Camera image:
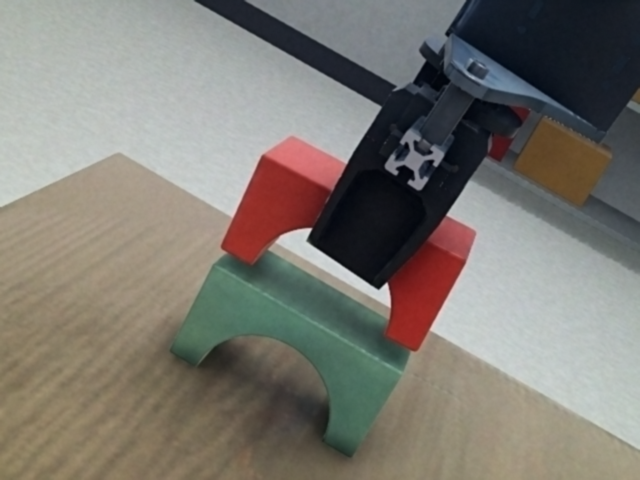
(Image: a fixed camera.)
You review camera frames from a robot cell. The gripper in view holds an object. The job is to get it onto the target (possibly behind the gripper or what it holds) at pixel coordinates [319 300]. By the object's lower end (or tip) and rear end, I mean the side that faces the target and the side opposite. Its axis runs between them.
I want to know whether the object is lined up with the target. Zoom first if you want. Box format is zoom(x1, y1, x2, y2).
zoom(140, 130, 490, 480)
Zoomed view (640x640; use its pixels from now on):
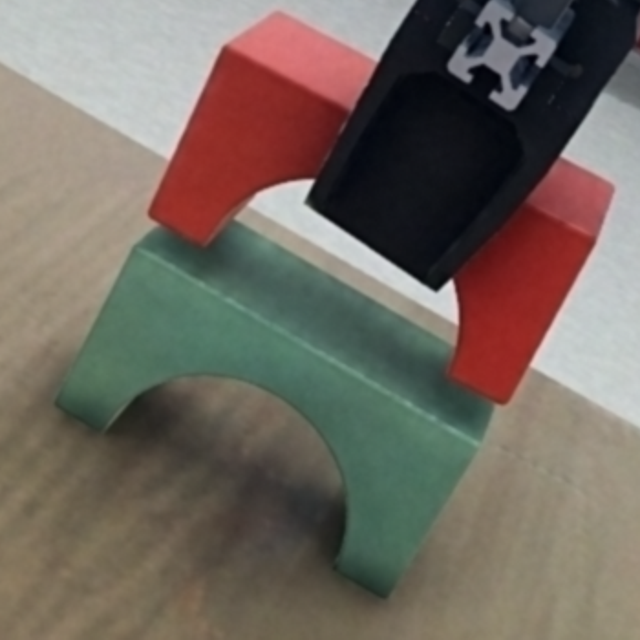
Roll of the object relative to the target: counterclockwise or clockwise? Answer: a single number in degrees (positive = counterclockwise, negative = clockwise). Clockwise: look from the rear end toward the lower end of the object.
-0.4
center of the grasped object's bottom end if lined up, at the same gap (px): (345,282)
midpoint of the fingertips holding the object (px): (402,192)
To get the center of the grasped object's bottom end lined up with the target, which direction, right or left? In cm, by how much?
0.00 cm
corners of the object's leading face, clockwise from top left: (143,217), (201,167), (532,342), (505,410)
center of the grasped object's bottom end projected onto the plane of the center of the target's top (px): (328,312)
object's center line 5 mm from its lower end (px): (358,255)
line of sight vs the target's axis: 67.9 degrees
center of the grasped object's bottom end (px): (345,282)
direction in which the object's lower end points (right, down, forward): [-0.41, 0.85, 0.34]
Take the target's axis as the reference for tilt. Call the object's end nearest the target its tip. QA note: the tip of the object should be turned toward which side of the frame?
Left
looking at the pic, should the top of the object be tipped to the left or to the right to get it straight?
right
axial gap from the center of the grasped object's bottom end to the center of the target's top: 0.57 cm
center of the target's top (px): (328,312)
